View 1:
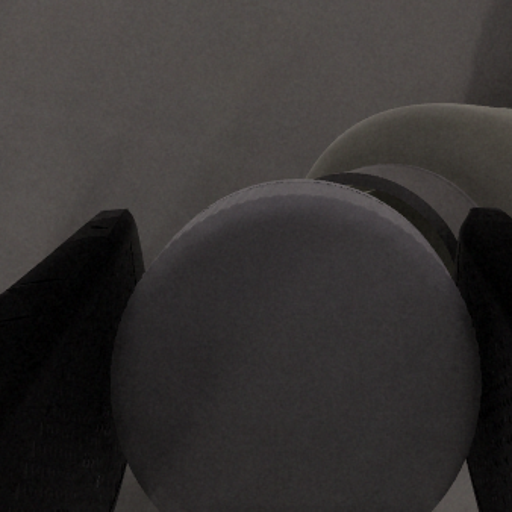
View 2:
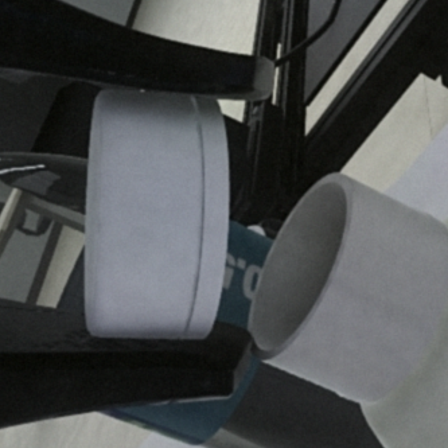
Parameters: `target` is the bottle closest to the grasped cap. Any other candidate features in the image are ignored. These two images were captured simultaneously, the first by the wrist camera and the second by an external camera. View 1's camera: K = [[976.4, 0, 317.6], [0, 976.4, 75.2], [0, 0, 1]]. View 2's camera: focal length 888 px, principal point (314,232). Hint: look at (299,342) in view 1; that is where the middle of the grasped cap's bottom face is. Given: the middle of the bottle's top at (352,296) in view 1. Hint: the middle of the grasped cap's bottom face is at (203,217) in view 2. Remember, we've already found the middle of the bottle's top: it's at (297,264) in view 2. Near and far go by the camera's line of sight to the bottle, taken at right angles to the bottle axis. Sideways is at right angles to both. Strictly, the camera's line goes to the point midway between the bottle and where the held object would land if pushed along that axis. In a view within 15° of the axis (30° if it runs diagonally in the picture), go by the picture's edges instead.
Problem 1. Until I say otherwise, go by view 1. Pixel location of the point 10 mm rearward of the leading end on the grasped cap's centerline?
(297,365)
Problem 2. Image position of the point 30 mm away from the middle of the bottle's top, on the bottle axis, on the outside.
(255,344)
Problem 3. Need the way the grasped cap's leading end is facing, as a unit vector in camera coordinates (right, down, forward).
[0.00, 0.03, 1.00]
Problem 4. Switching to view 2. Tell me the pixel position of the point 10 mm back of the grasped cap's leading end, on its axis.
(140,214)
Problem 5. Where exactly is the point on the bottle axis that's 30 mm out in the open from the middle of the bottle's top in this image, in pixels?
(128,187)
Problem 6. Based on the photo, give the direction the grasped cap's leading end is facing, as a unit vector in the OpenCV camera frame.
[0.95, 0.04, 0.30]
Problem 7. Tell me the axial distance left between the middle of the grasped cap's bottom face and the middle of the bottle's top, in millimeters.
16.8
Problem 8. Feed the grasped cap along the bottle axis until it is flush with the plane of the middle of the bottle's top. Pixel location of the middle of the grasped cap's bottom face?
(293,258)
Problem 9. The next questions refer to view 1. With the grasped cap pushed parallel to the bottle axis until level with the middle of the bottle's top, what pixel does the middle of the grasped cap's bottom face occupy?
(348,316)
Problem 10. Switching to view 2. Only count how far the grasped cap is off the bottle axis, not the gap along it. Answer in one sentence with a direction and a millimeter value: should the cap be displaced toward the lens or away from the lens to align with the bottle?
It should be displaced 2.6 mm toward the lens.
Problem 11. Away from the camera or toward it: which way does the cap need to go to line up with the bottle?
toward
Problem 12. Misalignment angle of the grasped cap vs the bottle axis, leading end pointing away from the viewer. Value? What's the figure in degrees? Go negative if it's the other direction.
-2
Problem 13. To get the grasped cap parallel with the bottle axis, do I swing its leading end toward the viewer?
No
